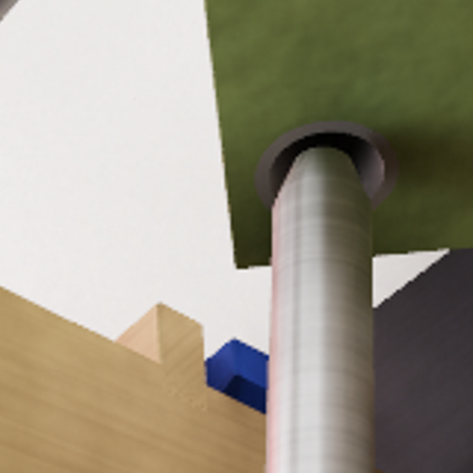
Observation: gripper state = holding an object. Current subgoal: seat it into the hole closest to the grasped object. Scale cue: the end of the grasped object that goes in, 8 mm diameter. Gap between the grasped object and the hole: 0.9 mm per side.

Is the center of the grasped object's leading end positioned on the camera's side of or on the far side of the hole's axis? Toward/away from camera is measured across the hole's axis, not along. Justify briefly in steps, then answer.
Leading end at (322, 165), hole at (326, 175)
Gap along the axis ≈ 2.7 mm
Pushed straight in, it lands at (320, 142)
Its miss has a component of 33.9 px towards the camera
Scale that way ≈ 8.79 px/mm
Offset = 33.9 / 8.79 = 3.9 mm
=> camera's side
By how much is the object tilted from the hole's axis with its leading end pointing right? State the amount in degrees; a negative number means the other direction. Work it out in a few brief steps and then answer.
Leading end at (322, 165)
20 mm back along its center line: (320, 364)
If it were straight, that would be at (343, 354)
The difference has a component of 23.2 px left
At about 13.2 px/mm, that's 23.2 / 13.2 = 1.8 mm
Its rear end leans asin(1.8 / 20) = 5° that way, so its leading end points right
=> 5
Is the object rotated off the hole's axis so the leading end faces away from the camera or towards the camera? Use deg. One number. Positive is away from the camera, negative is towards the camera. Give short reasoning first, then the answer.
Leading end at (322, 165)
20 mm back along its center line: (320, 364)
If it were straight, that would be at (343, 354)
The difference has a component of 7.9 px away from the camera
At about 8.32 px/mm, that's 7.9 / 8.32 = 0.9 mm
Its rear end leans asin(0.9 / 20) = 3° that way, so its leading end points towards the camera
=> -3
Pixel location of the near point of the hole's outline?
(321, 132)
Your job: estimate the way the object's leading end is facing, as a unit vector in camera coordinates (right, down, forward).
[0.04, -0.88, 0.47]
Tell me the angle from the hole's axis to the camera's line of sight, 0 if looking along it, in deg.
45
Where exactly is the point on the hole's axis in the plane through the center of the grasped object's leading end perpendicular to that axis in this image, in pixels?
(328, 198)
